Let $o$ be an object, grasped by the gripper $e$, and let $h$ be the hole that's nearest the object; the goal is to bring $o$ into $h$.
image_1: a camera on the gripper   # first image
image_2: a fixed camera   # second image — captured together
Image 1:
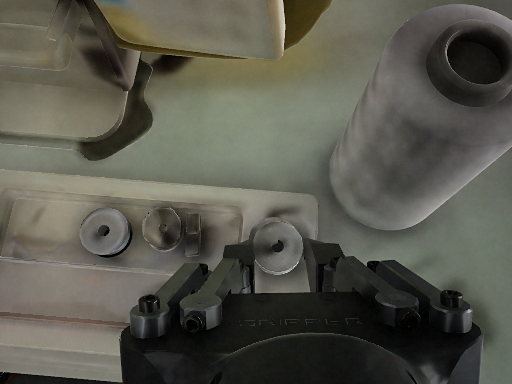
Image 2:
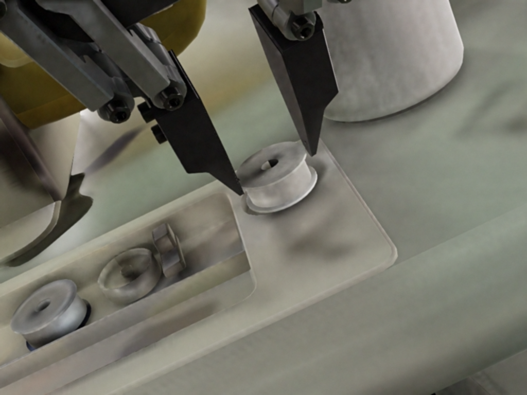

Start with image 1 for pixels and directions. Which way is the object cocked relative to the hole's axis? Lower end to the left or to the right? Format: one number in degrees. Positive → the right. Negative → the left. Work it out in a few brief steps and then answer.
Lower end at [276, 250]
10 mm back along its center line: [277, 246]
If it were straight, that would be at [277, 246]
The difference has a component of 0.2 px to the left
At about 2.0 px/mm, that's 0.2 / 2.0 = 0.1 mm
Its top leans asin(0.1 / 10) = 1° that way, so its lower end points to the right
So: 1
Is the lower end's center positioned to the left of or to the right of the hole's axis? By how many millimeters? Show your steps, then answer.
Lower end at [276, 250], hole at [273, 242]
Gap along the axis ≈ 1.8 mm
Pushed straight in, it lands at [276, 250]
Its miss has a component of 2.8 px to the right
Scale that way ≈ 1.9 px/mm
Offset = 2.8 / 1.9 = 1.5 mm
So: 1.5 mm right
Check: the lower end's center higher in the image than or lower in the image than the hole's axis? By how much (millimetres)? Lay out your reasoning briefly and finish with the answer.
Lower end at [276, 250], hole at [273, 242]
Gap along the axis ≈ 1.8 mm
Pushed straight in, it lands at [276, 250]
Its miss has a component of 8.5 px toward the bottom of the picture
Scale that way ≈ 1.88 px/mm
Offset = 8.5 / 1.88 = 4.5 mm
So: 4.5 mm lower
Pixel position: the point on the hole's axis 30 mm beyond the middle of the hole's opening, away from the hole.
[276, 229]
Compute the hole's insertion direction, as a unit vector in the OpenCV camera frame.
[-0.01, 0.30, 0.95]
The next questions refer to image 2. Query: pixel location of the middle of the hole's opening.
[276, 189]
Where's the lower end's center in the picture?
[282, 189]
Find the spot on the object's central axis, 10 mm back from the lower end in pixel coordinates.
[270, 165]
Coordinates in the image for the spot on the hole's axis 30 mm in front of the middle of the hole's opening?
[241, 116]
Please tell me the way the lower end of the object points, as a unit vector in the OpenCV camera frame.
[0.40, 0.78, 0.49]
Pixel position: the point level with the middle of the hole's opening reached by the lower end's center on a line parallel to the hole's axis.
[284, 193]
